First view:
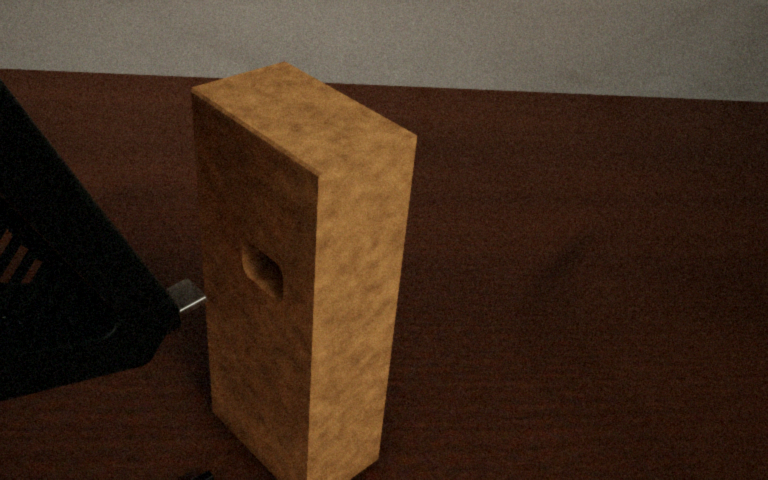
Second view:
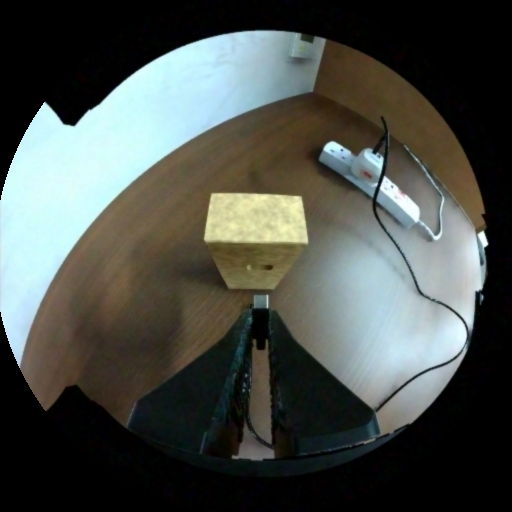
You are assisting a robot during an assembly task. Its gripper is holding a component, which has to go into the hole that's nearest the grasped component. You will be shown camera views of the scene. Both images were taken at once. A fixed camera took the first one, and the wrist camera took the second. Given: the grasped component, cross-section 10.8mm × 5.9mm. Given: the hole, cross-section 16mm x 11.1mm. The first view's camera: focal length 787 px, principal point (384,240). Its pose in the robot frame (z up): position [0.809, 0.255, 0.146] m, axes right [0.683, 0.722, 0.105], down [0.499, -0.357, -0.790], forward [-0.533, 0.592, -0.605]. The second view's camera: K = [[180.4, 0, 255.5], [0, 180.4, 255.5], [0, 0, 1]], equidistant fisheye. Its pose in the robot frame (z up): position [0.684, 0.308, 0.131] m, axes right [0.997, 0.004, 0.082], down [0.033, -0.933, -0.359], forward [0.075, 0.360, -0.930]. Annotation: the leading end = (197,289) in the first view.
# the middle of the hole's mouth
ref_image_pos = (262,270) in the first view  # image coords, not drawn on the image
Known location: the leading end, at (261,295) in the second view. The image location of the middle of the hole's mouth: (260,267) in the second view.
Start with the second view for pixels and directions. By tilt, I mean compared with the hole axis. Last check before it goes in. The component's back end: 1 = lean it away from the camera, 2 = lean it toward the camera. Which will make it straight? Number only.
2
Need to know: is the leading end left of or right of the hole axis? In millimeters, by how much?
Right, 0.7 mm
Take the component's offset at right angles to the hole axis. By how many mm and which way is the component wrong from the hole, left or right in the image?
0.7 mm right
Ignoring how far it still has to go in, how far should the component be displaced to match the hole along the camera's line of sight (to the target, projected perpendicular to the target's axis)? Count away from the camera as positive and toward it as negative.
+3.5 mm
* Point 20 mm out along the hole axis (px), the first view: (187,305)
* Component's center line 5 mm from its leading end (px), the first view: (177,300)
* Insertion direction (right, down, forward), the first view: [0.72, -0.36, 0.59]
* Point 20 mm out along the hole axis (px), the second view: (260,300)
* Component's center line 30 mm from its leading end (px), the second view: (260,346)
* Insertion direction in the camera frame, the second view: [0.00, -0.93, 0.36]
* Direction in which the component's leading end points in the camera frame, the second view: [0.01, -0.96, 0.27]
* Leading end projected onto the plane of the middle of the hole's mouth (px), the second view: (261,265)
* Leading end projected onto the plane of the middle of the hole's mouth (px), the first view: (263,259)
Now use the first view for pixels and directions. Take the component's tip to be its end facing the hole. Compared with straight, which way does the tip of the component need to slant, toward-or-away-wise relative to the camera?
Away from the camera
